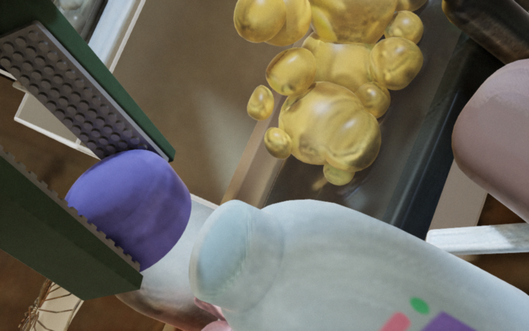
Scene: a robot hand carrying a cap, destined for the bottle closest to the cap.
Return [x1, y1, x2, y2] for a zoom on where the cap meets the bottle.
[40, 51, 320, 331]
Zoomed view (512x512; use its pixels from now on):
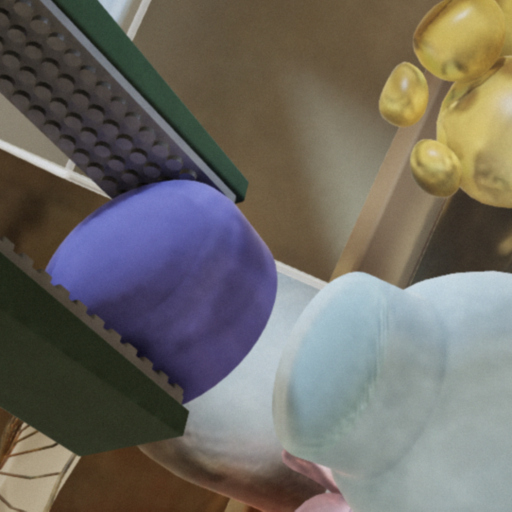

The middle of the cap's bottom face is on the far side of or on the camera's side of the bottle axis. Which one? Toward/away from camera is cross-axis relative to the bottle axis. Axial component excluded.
Far side

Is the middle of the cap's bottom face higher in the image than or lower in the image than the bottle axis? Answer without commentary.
Lower

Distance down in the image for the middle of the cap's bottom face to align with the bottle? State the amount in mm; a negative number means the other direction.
-2.5

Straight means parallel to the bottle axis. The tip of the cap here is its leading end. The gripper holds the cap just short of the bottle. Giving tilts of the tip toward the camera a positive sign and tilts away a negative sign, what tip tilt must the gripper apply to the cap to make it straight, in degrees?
+19°

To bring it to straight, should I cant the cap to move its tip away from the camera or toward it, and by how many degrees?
Tip toward the camera, 19°

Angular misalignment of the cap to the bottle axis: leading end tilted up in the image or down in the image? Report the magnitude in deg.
Down, 20°

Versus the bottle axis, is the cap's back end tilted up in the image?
Yes
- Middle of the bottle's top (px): [328, 363]
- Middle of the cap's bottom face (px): [175, 316]
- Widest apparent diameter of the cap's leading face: 235 px
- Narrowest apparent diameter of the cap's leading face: 150 px
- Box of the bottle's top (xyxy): [272, 271, 390, 458]
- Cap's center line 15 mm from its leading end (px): [131, 267]
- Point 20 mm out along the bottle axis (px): [243, 329]
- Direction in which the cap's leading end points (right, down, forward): [0.39, 0.62, 0.68]
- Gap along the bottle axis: 32.6 mm
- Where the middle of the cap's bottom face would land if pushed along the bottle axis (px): [317, 372]
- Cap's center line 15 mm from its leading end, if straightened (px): [102, 288]
